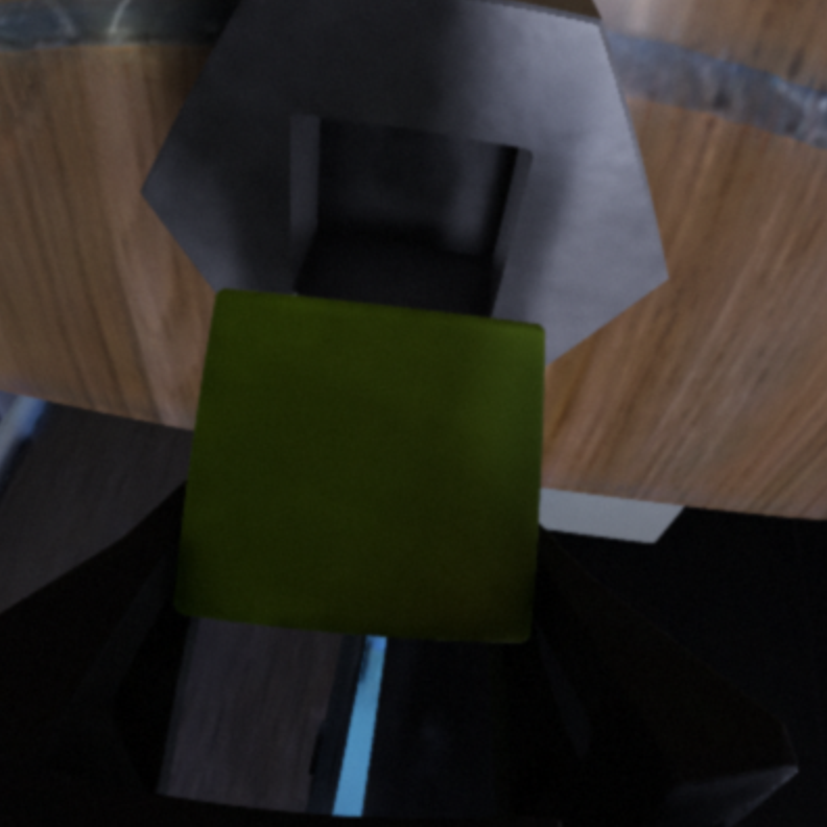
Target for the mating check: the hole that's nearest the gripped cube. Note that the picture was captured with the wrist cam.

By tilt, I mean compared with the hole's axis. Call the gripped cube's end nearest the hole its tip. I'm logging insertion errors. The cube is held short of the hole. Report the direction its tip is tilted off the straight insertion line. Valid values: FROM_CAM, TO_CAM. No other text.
TO_CAM
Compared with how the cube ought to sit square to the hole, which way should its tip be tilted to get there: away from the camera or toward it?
Away from the camera
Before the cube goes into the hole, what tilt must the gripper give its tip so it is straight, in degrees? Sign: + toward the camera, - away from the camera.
-26°
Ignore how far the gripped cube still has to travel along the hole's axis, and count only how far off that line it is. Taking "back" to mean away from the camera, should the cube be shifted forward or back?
back
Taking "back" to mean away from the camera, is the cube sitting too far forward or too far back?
too far forward
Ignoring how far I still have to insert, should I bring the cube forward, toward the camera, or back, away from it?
I should bring it back.
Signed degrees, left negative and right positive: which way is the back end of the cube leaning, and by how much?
+8°
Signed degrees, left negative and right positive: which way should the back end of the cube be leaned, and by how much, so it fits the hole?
-8°
